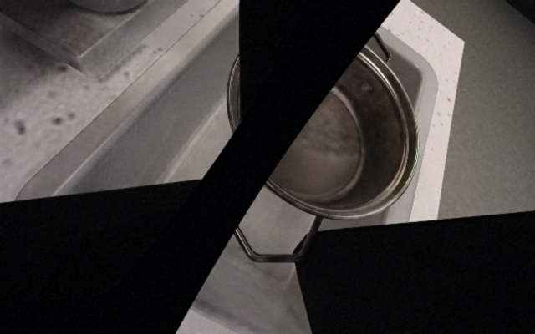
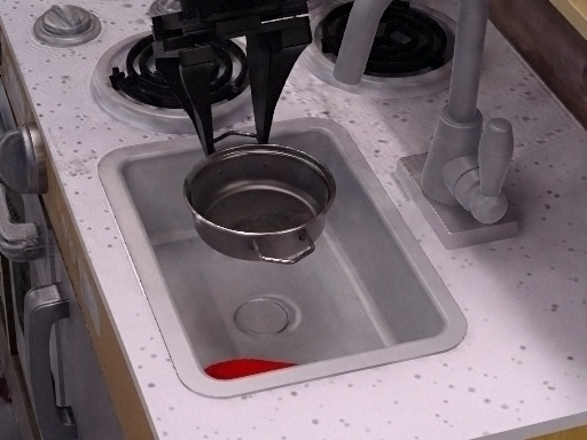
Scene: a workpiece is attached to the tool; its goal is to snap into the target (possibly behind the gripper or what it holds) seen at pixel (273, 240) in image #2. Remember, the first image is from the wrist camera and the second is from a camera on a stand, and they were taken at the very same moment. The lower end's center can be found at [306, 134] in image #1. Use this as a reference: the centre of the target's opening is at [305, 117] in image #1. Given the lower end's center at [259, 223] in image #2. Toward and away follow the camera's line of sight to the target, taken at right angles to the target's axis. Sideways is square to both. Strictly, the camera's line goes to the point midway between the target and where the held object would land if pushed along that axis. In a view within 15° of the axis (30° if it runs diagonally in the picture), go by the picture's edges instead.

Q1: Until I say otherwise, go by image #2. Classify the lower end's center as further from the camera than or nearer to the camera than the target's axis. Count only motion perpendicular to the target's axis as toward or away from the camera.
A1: Further
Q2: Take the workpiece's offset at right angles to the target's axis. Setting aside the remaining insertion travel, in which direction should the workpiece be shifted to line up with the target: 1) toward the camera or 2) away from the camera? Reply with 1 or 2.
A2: 1
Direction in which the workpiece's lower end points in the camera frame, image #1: [-0.27, 0.24, 0.93]
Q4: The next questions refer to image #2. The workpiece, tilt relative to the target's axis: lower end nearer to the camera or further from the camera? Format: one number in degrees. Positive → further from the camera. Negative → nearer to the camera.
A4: 0
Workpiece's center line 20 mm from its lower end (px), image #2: [259, 199]
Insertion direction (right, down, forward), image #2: [-0.03, 0.79, 0.62]
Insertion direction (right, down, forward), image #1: [-0.26, 0.25, 0.93]
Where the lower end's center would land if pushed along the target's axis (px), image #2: [259, 228]
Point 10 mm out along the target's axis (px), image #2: [274, 228]
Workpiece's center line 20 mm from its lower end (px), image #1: [323, 119]
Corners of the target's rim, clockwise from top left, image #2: [114, 159], [326, 123], [455, 331], [207, 384]
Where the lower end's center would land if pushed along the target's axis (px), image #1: [303, 137]
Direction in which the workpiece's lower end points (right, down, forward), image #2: [-0.01, 0.79, 0.62]
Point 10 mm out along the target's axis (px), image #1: [312, 108]
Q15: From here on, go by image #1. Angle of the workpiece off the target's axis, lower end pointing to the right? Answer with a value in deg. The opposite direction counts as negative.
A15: -1
